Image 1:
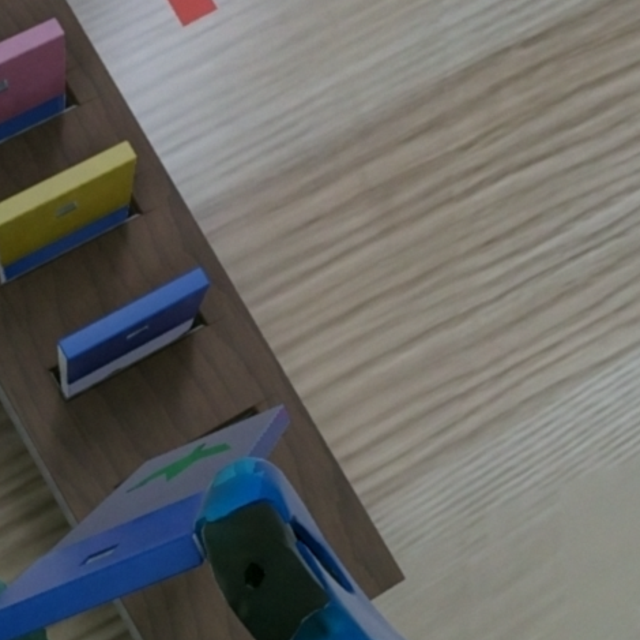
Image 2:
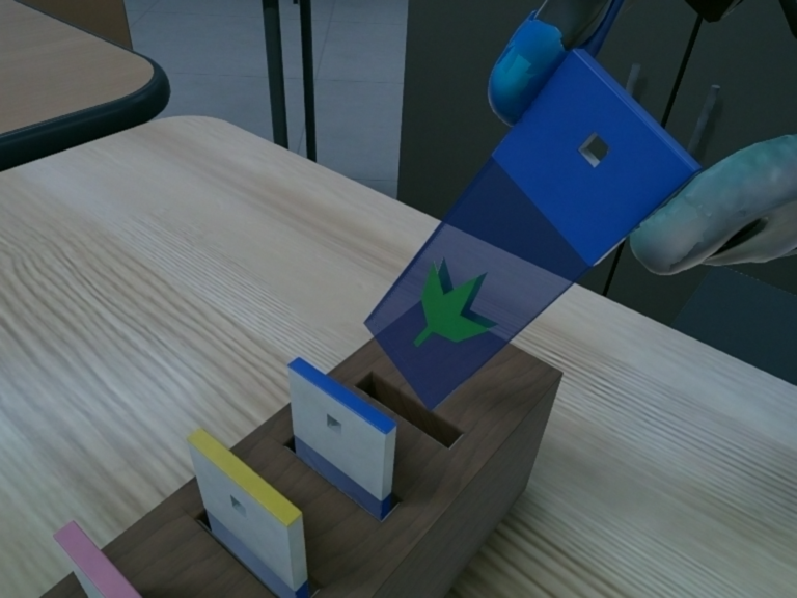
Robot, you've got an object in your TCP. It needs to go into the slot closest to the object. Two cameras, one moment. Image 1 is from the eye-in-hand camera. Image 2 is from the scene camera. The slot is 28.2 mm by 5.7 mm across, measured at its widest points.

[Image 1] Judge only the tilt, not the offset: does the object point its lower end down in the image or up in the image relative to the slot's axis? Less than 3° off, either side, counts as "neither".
Up
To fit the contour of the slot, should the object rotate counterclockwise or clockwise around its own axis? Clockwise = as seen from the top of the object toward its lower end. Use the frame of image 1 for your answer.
Counterclockwise
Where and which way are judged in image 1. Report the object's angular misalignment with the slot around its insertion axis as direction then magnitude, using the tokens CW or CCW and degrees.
CW 6
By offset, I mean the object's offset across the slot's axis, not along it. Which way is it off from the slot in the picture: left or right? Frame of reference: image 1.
Right
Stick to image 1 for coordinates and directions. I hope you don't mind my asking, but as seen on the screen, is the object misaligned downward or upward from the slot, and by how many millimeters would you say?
Upward, 2.2 mm
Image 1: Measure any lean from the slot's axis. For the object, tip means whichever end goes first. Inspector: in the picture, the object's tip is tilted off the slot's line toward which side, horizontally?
Right
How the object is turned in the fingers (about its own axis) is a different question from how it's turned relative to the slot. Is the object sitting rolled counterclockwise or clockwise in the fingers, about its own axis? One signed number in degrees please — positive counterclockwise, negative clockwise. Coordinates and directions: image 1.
0
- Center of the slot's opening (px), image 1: (193, 462)
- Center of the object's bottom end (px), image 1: (217, 441)
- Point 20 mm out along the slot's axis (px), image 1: (206, 448)
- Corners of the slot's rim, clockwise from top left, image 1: (114, 487), (253, 408), (271, 439), (132, 519)
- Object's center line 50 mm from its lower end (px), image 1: (145, 524)
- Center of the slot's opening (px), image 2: (408, 408)
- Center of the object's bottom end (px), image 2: (399, 364)
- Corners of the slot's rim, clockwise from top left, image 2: (355, 385), (372, 371), (465, 431), (449, 448)
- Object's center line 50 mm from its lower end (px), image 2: (530, 222)
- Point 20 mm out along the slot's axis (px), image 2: (414, 349)
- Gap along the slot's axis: 13.4 mm
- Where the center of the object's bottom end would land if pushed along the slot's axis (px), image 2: (396, 402)
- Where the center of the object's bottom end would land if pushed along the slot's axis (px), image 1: (208, 450)
